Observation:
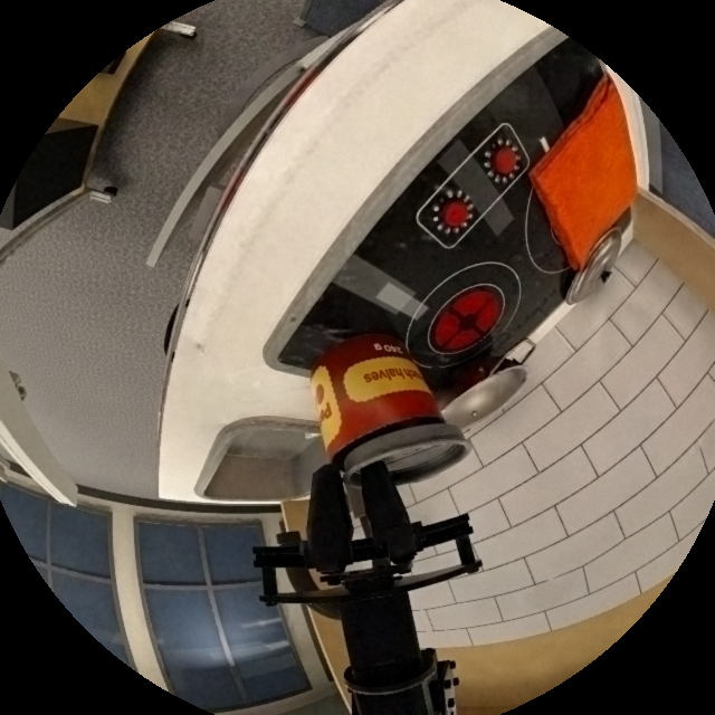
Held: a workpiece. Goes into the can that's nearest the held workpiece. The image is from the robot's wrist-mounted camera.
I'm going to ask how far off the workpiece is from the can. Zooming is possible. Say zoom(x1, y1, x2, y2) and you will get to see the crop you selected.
zoom(280, 360, 490, 570)
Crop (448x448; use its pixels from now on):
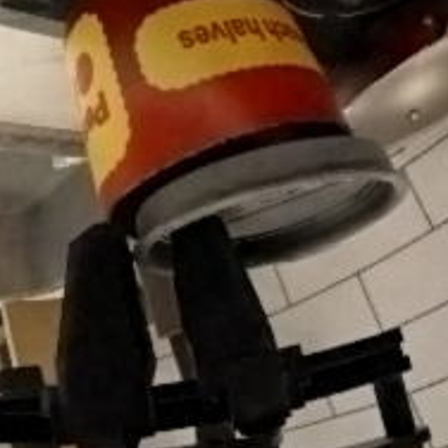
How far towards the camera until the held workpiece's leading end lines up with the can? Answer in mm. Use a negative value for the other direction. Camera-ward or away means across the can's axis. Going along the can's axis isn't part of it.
-3.0
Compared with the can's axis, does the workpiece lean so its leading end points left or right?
Right
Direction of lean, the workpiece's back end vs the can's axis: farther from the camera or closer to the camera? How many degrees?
Closer, 2.5 degrees
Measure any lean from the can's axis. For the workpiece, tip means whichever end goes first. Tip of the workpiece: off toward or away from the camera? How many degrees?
Away, 2.5°
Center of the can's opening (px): [233, 189]
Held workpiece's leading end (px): [264, 195]
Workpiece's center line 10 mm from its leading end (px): [274, 234]
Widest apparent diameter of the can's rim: 256 px
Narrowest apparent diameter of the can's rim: 78 px
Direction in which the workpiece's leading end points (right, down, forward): [-0.16, -0.74, 0.65]
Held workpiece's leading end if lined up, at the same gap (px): [241, 208]
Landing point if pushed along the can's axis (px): [256, 176]
